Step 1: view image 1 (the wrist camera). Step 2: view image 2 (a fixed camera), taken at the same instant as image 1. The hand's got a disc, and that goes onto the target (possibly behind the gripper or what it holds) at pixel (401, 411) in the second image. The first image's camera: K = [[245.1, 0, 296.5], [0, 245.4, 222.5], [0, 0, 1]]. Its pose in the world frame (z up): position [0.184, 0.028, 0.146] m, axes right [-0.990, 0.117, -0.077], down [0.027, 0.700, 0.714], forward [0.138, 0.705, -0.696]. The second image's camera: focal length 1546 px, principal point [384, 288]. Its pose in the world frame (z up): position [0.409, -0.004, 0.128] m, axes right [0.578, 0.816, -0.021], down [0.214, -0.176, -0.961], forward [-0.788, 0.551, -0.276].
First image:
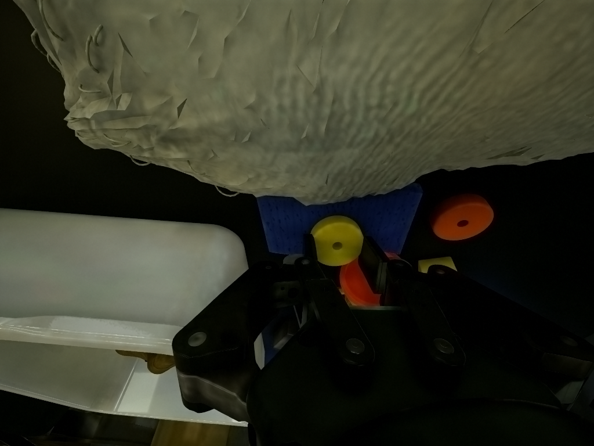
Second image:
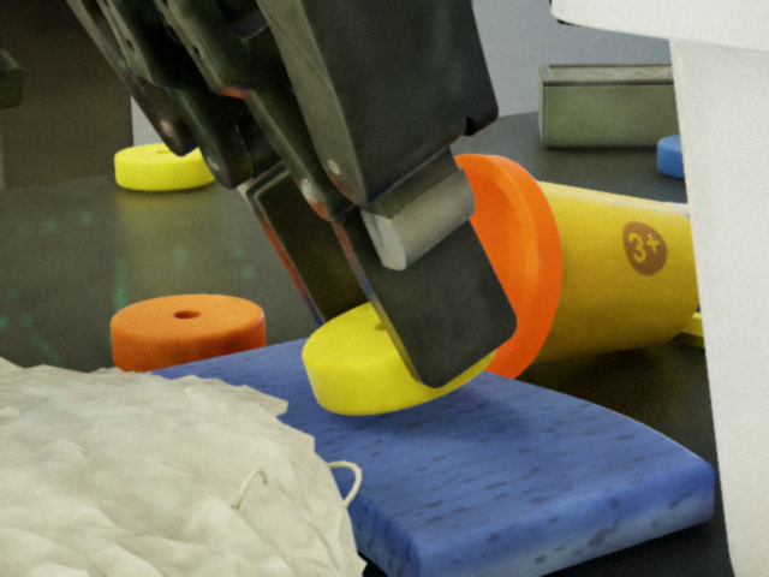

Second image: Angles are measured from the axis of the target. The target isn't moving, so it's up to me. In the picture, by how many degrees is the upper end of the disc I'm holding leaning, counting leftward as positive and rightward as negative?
16°

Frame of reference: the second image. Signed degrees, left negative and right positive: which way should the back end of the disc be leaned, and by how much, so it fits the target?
+16°

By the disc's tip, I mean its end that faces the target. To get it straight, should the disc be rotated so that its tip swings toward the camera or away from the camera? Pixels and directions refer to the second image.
Toward the camera

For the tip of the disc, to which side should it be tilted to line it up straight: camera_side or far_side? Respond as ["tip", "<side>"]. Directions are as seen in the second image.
["tip", "camera_side"]

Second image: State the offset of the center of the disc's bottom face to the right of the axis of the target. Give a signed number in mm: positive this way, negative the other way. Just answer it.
1
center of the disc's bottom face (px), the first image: [334, 237]
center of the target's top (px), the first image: [334, 228]
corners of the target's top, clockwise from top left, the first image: [251, 195], [425, 187], [404, 255], [270, 256]
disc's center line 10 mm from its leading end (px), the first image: [337, 245]
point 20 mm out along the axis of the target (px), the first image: [335, 249]
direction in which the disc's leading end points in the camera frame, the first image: [-0.02, -0.52, 0.86]
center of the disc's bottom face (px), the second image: [407, 373]
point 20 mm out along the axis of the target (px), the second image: [399, 311]
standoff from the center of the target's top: 7 mm
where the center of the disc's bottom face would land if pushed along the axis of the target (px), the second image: [407, 409]
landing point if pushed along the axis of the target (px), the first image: [334, 229]

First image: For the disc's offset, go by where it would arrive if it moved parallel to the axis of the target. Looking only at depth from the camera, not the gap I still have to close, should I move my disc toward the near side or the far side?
Toward the near side.

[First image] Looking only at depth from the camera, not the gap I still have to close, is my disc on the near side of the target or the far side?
It's on the far side.
